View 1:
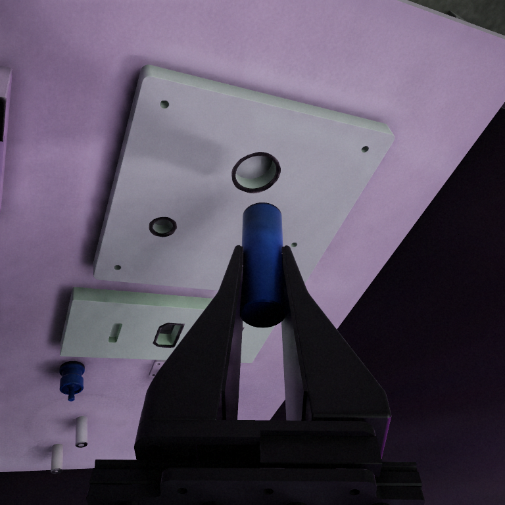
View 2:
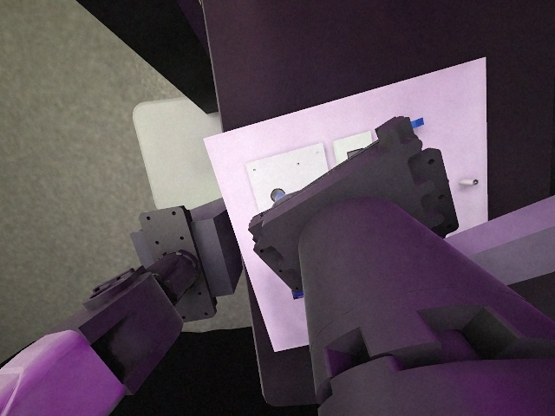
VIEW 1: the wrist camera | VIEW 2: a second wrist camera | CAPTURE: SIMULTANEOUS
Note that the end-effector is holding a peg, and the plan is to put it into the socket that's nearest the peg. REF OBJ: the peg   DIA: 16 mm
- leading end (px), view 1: (262, 216)
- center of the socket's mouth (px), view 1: (256, 173)
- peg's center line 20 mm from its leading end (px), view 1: (262, 251)
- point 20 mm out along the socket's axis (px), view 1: (266, 202)
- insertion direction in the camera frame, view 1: [-0.20, -0.71, 0.68]
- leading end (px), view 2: (281, 198)
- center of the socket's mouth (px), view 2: (278, 195)
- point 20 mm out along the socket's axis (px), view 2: (278, 197)
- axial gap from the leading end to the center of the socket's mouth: 24 mm
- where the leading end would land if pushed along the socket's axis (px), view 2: (280, 196)
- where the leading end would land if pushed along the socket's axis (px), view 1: (250, 179)
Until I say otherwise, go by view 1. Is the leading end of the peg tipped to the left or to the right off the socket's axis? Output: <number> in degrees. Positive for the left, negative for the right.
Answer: -11.7
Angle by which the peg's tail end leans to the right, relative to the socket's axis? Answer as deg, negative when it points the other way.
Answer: -11.7
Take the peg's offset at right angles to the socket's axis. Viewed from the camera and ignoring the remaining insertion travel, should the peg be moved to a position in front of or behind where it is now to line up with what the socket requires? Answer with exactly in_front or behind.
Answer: in_front
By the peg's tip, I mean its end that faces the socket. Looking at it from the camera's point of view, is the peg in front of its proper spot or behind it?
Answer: behind
